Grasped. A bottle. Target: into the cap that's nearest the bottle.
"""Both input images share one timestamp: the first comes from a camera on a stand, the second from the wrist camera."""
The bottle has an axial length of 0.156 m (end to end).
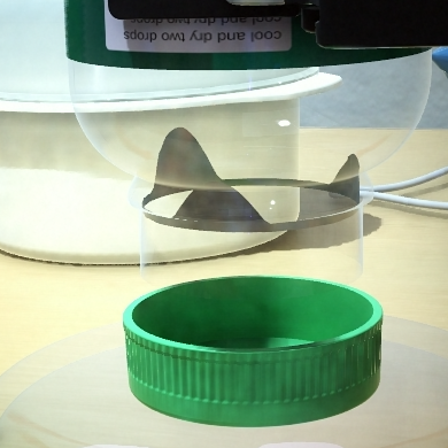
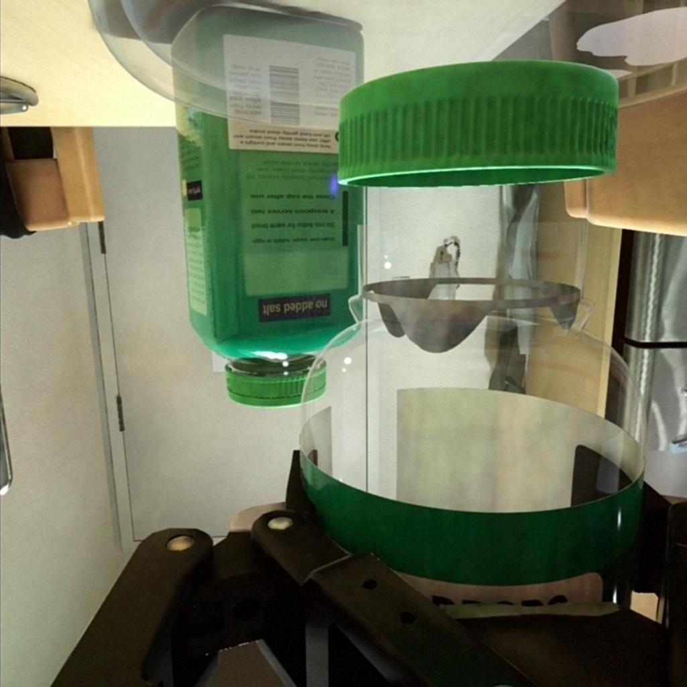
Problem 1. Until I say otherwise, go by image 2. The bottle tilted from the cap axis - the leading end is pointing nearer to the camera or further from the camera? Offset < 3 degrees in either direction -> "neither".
neither
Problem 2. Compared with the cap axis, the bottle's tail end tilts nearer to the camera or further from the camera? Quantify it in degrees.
1 degree nearer
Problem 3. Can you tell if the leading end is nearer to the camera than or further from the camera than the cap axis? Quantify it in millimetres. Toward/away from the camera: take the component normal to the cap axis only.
0 mm
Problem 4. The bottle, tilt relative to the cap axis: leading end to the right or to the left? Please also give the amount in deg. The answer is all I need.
0 degrees
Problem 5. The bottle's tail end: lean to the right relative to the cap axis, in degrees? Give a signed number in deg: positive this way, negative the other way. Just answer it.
0
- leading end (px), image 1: [250, 269]
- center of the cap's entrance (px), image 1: [251, 311]
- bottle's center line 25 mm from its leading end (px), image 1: [249, 161]
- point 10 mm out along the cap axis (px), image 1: [250, 269]
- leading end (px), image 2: [468, 223]
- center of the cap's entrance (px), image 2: [469, 177]
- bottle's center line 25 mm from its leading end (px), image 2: [465, 330]
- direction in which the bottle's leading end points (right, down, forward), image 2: [-0.02, -0.98, -0.20]
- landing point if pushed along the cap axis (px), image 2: [469, 177]
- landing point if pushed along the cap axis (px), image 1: [252, 312]
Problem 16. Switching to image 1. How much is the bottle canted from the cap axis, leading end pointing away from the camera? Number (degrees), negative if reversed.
0
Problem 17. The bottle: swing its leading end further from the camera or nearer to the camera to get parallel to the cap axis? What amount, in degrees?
0 degrees
